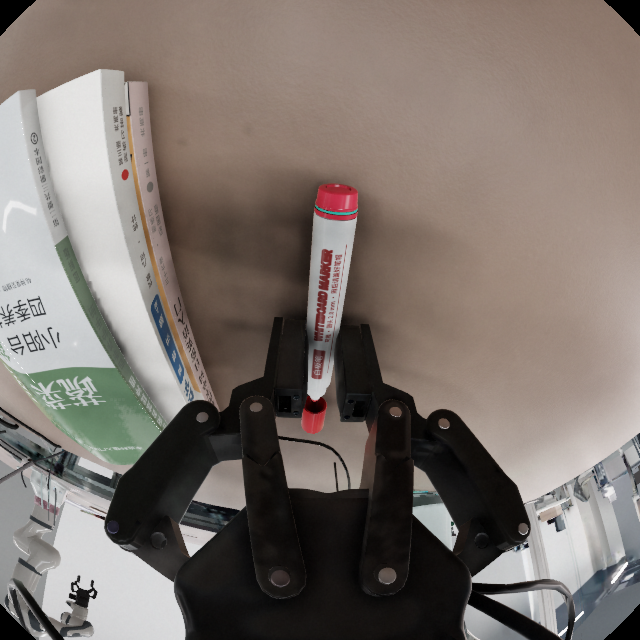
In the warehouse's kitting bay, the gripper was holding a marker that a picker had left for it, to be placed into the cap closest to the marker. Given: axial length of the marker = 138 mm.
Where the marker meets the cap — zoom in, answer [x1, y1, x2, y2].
[250, 340, 350, 440]
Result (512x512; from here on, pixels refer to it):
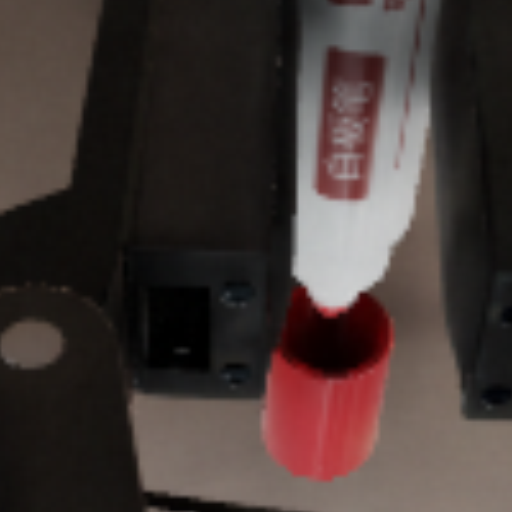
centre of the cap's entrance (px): [331, 328]
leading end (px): [330, 311]
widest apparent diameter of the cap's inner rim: 103 px
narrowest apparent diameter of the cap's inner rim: 85 px
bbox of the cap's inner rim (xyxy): [280, 287, 382, 372]
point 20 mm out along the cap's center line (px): [341, 241]
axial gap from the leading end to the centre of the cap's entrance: 5.0 mm
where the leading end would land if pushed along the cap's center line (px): [328, 332]
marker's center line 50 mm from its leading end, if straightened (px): [359, 52]
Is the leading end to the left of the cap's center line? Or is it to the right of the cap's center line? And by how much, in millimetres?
left, 0.4 mm
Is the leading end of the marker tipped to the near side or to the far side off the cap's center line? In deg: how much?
far side, 1°
